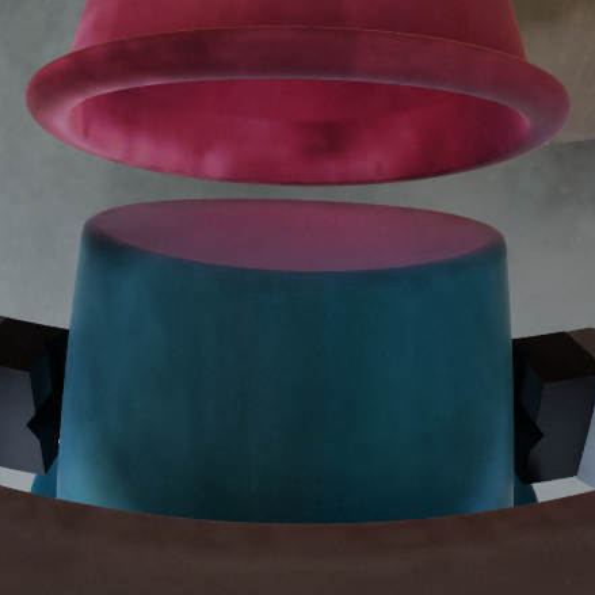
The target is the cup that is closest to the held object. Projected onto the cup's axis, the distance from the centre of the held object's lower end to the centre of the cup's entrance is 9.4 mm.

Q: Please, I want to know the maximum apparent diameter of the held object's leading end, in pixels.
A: 424 px
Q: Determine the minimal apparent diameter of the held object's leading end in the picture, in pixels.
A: 77 px
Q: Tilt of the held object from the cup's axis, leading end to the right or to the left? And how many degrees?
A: Right, 1°
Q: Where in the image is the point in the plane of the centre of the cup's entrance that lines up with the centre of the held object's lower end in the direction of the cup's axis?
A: (295, 157)
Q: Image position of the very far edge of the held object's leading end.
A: (295, 198)
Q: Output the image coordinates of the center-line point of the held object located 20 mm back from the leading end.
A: (289, 358)
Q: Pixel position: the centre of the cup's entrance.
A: (296, 150)
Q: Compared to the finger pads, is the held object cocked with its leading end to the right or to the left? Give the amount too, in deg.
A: 0°
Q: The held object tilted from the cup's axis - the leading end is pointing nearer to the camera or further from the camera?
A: Nearer
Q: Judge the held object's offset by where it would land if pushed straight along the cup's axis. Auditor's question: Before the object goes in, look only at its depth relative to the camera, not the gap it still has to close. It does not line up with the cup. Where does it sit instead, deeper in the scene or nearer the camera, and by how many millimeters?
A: Deeper in the scene, 4.7 mm
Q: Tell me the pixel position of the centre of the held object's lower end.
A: (294, 224)
